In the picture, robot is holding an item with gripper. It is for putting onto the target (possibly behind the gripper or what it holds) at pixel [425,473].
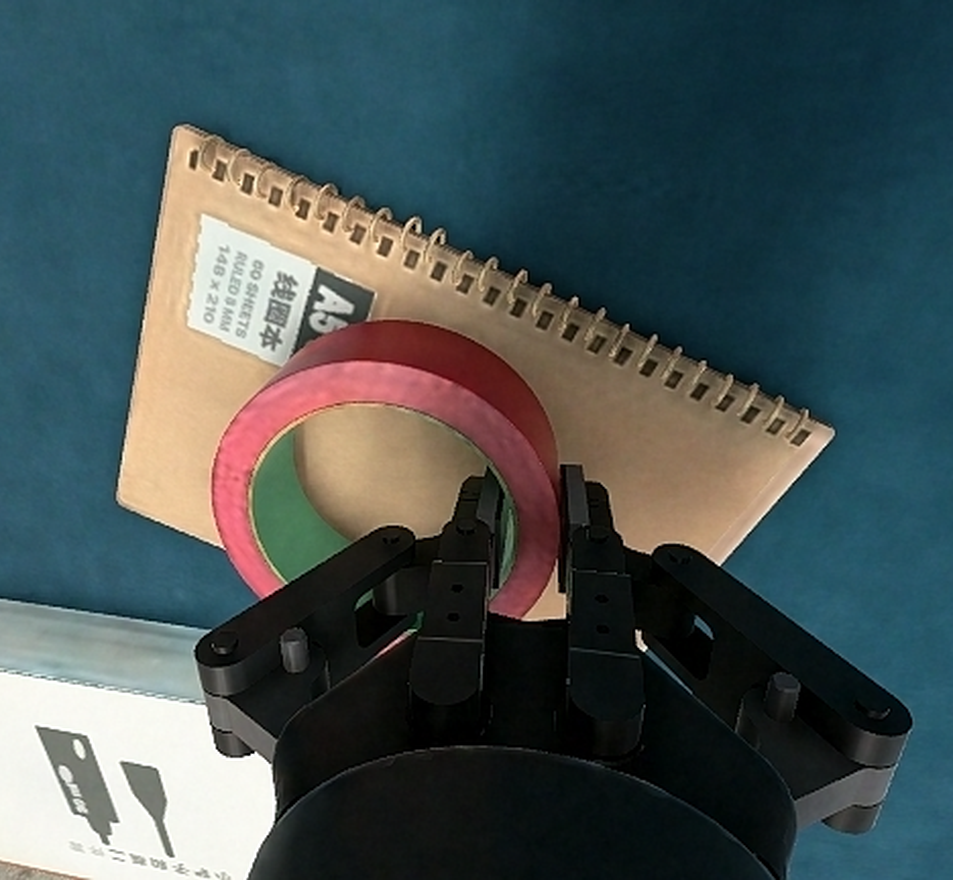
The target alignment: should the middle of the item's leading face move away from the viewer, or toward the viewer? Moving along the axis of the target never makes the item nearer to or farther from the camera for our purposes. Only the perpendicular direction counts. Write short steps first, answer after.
Leading end at (403, 467), target at (425, 473)
Gap along the axis ≈ 4.2 mm
Pushed straight on, it lands at (406, 461)
Its miss has a component of 5.7 px toward the viewer
Scale that way ≈ 2.38 px/mm
Offset = 5.7 / 2.38 = 2.4 mm
Final answer: Away

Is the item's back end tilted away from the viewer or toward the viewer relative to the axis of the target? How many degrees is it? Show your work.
Leading end at (403, 467)
30 mm back along its center line: (384, 517)
If it were straight, that would be at (382, 521)
The difference has a component of 4.0 px toward the viewer
At about 2.58 px/mm, that's 4.0 / 2.58 = 1.6 mm
Its back end leans asin(1.6 / 30) = 3° that way, so its leading end points away from the viewer
Final answer: Toward, 3°
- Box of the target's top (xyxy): [108, 115, 849, 712]
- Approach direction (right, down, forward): [0.17, -0.50, 0.85]
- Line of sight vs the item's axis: 32°
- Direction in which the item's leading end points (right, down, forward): [0.15, -0.46, 0.88]
